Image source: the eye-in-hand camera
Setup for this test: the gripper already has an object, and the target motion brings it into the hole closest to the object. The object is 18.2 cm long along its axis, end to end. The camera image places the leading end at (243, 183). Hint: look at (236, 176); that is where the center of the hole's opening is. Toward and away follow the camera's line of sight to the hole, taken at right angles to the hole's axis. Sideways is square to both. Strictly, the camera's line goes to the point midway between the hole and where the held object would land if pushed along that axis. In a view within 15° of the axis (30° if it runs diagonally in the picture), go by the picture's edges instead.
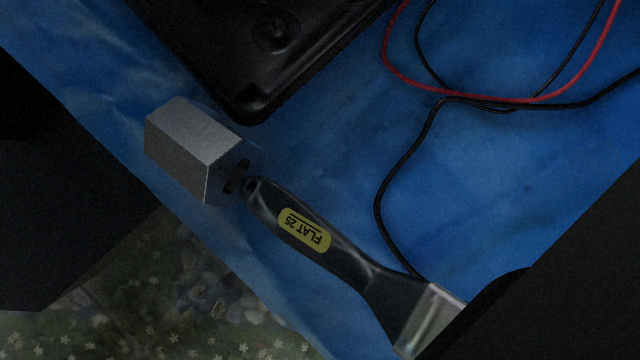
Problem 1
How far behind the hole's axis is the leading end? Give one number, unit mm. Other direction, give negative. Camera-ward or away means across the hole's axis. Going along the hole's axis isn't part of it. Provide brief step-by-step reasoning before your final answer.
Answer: Leading end at (243, 183), hole at (236, 176)
Gap along the axis ≈ 1.0 mm
Pushed straight in, it lands at (242, 182)
Its miss has a component of 8.0 px away from the viewer
Scale that way ≈ 1.15 px/mm
Offset = 8.0 / 1.15 = 7.0 mm
Final answer: 7.0
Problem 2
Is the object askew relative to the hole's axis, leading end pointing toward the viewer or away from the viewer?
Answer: away
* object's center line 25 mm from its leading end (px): (269, 202)
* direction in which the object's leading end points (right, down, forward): [-0.64, -0.38, 0.67]
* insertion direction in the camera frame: [-0.74, -0.50, 0.46]
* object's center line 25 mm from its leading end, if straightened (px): (275, 207)
